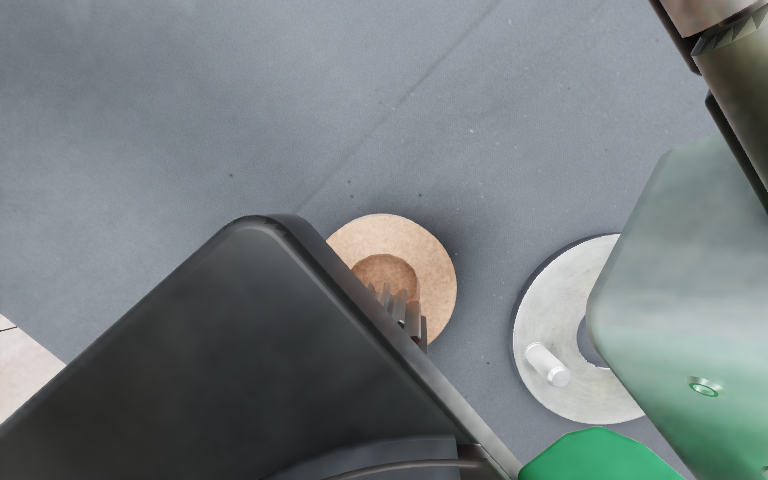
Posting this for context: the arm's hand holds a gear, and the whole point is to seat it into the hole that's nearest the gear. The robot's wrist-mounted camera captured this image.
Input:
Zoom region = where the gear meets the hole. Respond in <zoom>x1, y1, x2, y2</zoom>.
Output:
<zoom>280, 200, 480, 400</zoom>
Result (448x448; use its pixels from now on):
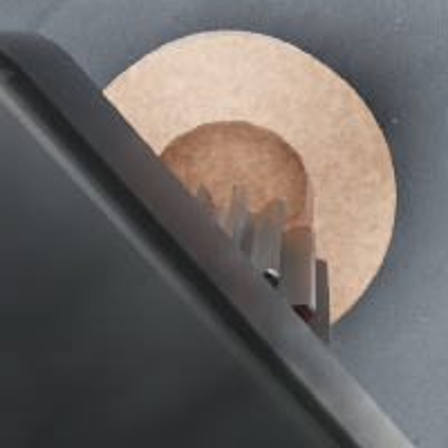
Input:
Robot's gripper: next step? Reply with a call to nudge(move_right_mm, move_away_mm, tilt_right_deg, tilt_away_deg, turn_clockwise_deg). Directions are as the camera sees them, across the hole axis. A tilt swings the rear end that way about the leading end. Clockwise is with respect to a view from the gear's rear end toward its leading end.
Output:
nudge(1.1, -4.2, 8, -9, 0)
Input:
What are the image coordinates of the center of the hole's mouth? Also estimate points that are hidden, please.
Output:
(229, 204)
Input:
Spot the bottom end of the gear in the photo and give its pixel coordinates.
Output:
(225, 273)
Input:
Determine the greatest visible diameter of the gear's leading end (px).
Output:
202 px
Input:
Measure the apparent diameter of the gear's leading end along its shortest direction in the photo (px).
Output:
172 px
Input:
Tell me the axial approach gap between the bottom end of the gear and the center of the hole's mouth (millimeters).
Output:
31 mm
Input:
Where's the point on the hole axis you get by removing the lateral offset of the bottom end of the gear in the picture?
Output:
(230, 254)
